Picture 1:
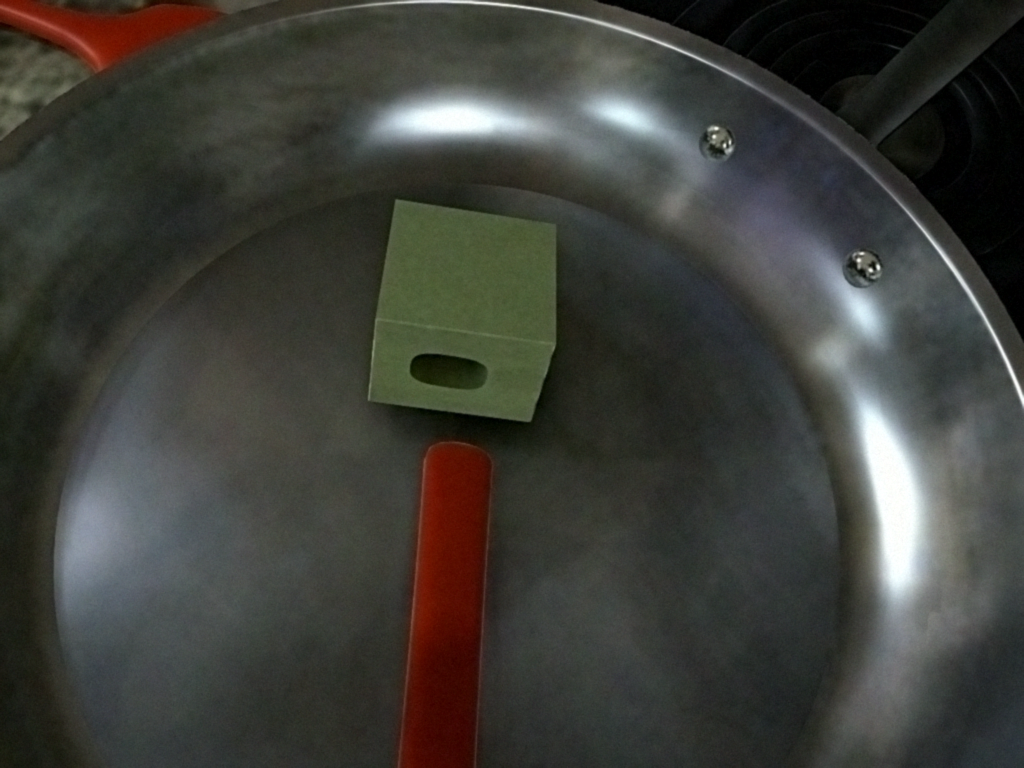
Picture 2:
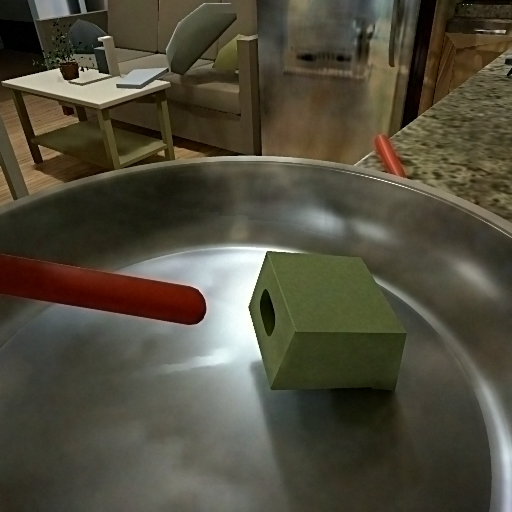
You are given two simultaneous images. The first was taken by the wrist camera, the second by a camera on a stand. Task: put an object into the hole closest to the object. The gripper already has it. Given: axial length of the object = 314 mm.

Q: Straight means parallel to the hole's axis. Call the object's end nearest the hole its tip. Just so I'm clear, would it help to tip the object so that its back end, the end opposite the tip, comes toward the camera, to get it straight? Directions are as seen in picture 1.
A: No
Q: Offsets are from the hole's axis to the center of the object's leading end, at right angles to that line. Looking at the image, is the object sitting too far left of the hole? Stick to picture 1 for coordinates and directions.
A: No
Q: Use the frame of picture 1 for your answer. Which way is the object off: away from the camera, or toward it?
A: toward
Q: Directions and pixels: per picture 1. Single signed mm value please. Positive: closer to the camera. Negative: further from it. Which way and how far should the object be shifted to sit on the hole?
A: -5.3
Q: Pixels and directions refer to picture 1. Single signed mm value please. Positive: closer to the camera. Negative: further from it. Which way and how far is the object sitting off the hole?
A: 5.3
